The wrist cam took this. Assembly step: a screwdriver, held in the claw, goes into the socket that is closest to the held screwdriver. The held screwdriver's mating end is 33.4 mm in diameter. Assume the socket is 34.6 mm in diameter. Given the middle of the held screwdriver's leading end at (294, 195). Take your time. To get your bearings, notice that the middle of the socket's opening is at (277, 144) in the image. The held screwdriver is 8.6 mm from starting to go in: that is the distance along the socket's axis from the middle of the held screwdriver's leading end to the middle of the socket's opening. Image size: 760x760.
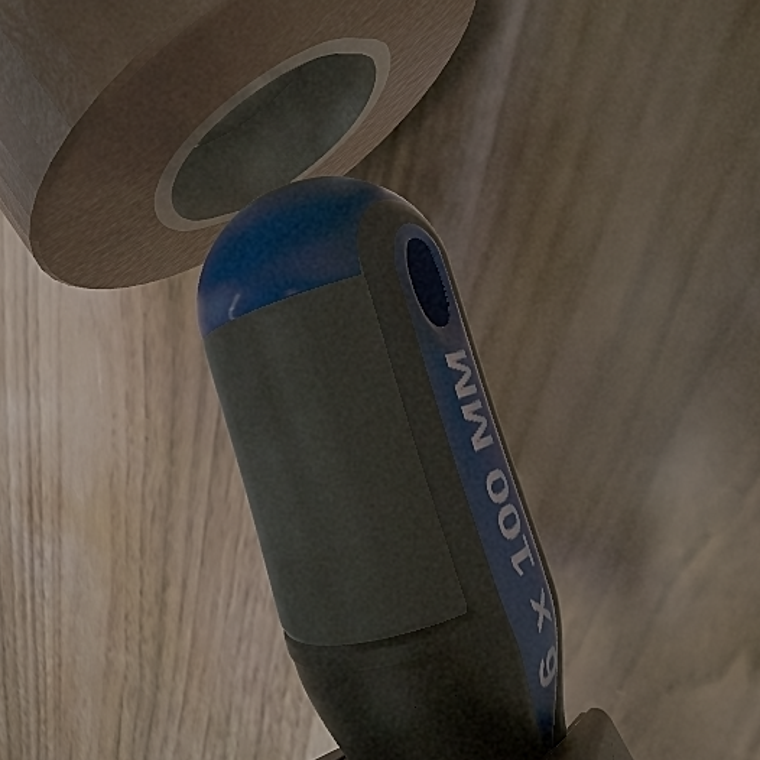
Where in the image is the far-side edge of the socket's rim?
(299, 175)

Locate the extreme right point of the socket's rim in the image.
(377, 70)

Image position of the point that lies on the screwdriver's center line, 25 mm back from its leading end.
(348, 372)

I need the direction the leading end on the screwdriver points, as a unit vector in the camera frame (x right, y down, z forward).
[-0.29, -0.95, 0.11]

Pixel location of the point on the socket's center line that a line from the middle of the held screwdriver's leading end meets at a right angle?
(312, 192)

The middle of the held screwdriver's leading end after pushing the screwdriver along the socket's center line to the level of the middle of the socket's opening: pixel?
(257, 144)

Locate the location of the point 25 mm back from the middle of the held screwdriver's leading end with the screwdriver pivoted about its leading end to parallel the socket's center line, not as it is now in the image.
(403, 345)

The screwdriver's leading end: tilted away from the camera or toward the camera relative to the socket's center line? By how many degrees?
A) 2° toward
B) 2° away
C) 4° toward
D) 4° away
D

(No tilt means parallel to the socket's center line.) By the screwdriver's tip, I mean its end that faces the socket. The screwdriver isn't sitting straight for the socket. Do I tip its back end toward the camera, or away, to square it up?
Away

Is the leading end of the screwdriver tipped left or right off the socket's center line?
right

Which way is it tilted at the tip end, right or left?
right

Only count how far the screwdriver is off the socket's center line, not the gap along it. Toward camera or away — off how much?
4.2 mm toward the camera.

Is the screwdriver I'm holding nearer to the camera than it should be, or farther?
It's nearer than it should be.

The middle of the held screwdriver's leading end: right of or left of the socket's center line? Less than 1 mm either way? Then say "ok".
left

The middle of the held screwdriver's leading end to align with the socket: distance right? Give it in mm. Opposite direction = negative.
2.3
